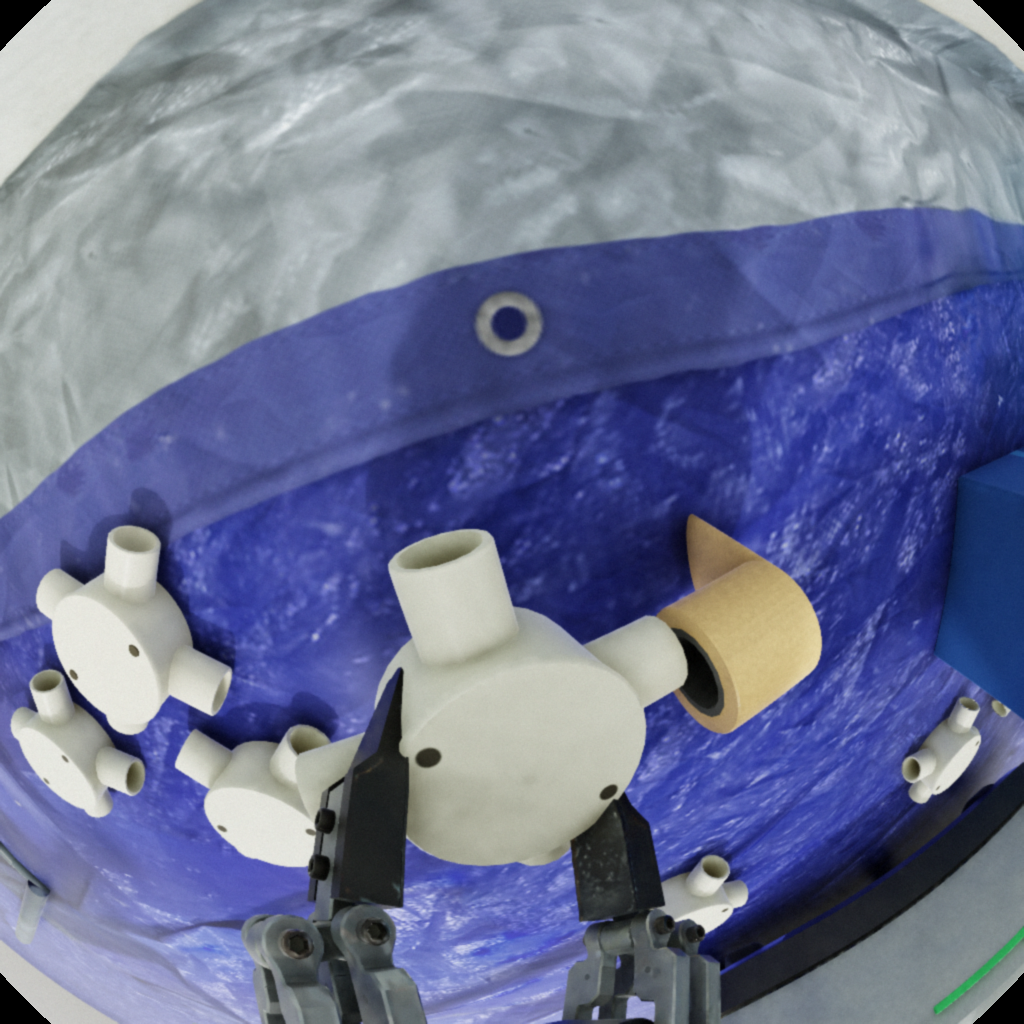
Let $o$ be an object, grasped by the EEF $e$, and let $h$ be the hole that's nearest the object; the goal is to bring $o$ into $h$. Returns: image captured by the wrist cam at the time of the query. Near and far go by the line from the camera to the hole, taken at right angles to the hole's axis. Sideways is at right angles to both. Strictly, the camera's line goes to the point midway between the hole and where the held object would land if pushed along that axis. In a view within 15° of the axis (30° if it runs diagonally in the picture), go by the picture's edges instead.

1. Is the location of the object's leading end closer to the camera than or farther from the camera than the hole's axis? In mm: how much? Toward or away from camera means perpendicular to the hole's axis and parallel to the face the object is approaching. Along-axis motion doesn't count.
Farther, 1 mm
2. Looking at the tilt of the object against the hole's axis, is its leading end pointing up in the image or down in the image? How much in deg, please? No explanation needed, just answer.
0 degrees
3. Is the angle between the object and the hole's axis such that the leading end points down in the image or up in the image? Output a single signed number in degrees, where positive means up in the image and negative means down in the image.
0
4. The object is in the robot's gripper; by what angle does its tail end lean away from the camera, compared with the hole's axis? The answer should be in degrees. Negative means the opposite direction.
-4
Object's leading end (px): (663, 651)
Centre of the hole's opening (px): (692, 673)
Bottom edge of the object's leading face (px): (682, 686)
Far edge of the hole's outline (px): (677, 680)
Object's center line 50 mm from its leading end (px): (514, 723)
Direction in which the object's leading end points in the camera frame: [0.91, -0.31, 0.28]
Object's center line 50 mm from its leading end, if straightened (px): (514, 725)
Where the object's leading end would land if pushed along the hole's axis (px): (674, 644)
